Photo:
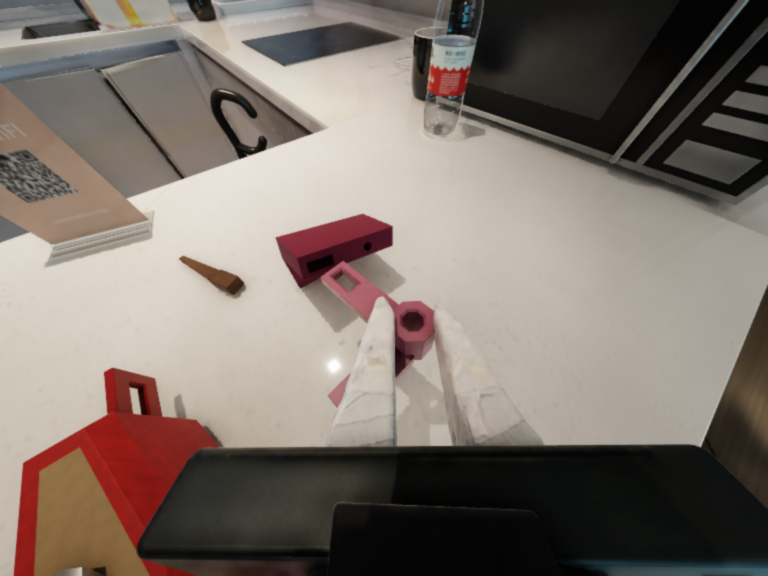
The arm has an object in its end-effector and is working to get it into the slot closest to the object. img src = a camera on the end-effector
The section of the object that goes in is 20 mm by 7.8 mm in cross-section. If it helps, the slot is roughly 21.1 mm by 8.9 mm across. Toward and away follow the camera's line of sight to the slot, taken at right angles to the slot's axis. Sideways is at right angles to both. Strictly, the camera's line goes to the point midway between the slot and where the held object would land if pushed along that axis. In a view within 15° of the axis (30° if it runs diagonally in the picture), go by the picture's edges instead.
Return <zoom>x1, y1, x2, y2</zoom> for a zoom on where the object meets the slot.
<zoom>270, 220, 420, 370</zoom>
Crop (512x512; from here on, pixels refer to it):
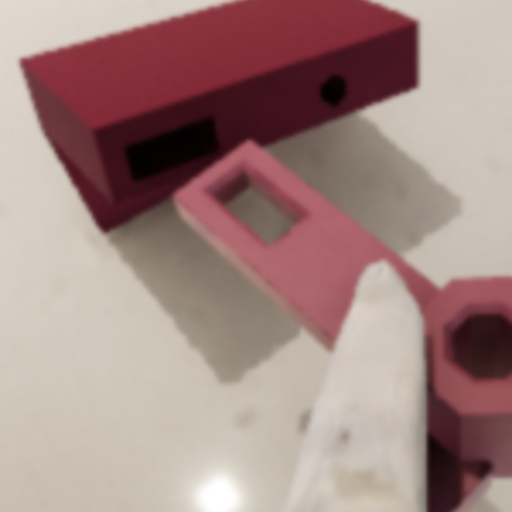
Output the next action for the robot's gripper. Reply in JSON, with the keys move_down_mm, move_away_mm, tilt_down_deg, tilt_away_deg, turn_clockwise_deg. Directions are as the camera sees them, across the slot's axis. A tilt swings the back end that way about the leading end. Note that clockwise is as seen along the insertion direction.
{"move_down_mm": 0.9, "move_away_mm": 0.4, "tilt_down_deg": 0, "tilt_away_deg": -14, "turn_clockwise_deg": 14}
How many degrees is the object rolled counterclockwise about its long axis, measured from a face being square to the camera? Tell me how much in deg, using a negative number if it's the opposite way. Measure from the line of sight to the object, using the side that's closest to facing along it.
-19
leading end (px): [215, 178]
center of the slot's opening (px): [173, 149]
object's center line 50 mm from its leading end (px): [388, 324]
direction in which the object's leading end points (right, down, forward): [-0.71, -0.55, 0.45]
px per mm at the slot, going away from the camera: 3.9
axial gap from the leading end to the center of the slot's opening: 18 mm
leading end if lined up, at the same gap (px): [213, 182]
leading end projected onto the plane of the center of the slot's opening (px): [175, 144]
